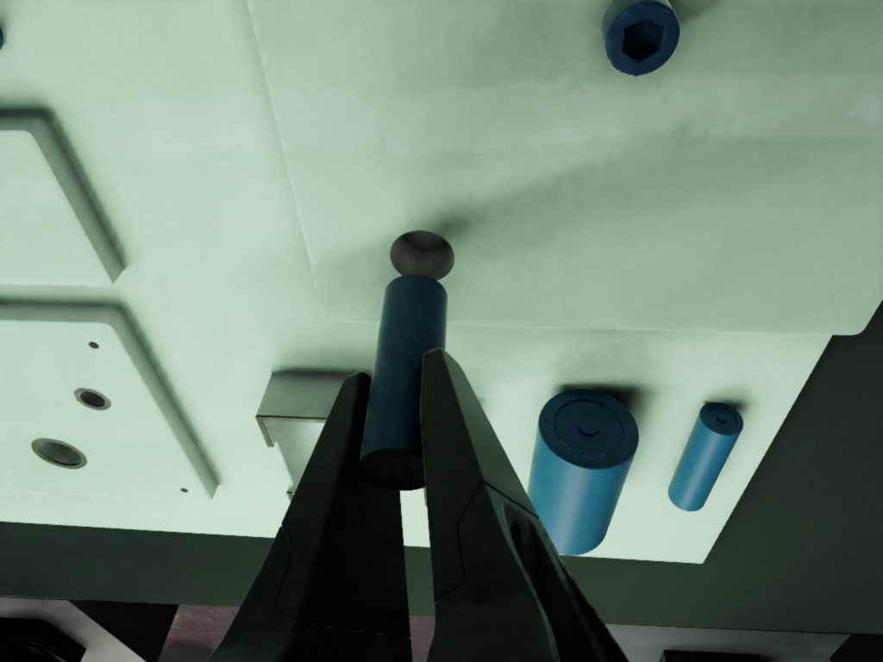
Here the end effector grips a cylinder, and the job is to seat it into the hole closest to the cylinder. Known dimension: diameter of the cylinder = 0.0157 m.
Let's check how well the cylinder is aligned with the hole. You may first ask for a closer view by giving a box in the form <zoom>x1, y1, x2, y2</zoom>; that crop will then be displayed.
<zoom>240, 130, 610, 500</zoom>
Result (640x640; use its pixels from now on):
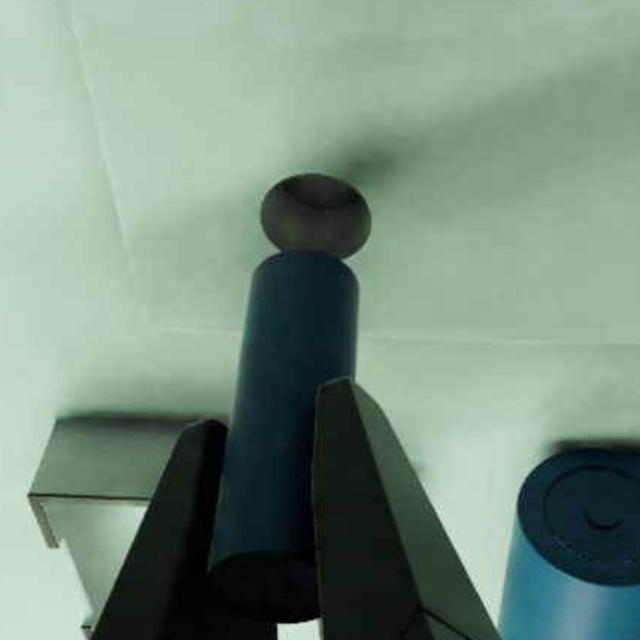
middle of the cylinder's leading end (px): [305, 287]
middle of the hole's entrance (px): [315, 220]
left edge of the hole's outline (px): [260, 210]
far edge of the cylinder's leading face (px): [298, 325]
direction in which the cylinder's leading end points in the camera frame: [0.04, -0.73, 0.68]
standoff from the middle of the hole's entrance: 13.4 mm
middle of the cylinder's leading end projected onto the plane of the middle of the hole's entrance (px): [315, 229]
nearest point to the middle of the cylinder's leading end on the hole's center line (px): [305, 278]
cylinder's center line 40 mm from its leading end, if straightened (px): [266, 513]
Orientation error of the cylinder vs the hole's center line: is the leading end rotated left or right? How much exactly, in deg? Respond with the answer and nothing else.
left, 2.9°
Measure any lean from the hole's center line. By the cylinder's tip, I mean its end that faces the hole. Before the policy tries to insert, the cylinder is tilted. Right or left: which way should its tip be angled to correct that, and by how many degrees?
Right, 2.9 degrees
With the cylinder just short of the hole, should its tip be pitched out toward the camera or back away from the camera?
Back away from the camera
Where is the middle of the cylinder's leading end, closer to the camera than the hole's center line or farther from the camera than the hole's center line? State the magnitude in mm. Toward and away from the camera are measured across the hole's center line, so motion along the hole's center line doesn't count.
farther, 1.8 mm
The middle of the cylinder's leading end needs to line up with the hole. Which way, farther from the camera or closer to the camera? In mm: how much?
closer, 1.8 mm
